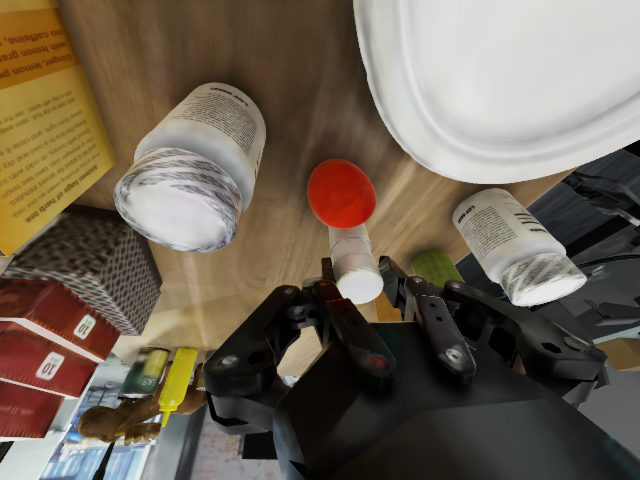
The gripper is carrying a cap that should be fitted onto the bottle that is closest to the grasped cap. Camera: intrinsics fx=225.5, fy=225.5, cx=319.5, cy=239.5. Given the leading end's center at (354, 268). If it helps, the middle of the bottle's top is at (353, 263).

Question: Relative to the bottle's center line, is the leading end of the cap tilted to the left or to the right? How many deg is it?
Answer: 3° left
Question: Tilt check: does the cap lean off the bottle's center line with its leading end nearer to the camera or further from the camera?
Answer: Further
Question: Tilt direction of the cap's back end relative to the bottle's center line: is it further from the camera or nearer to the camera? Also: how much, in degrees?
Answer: 13° nearer
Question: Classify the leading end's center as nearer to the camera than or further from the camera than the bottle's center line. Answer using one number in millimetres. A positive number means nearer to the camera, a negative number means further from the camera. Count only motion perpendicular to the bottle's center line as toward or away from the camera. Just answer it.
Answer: 2
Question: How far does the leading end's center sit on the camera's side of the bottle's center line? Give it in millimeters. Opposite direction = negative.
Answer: 2
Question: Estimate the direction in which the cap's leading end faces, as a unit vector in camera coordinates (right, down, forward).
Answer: [-0.05, -0.57, 0.82]
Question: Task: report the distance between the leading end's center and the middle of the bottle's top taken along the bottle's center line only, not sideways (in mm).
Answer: 6
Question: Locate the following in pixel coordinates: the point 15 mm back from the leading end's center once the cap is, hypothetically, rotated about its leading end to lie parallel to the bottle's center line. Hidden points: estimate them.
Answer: (357, 286)
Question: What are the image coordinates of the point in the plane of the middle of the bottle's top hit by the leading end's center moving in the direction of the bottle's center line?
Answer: (353, 262)
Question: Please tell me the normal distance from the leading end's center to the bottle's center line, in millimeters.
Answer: 2
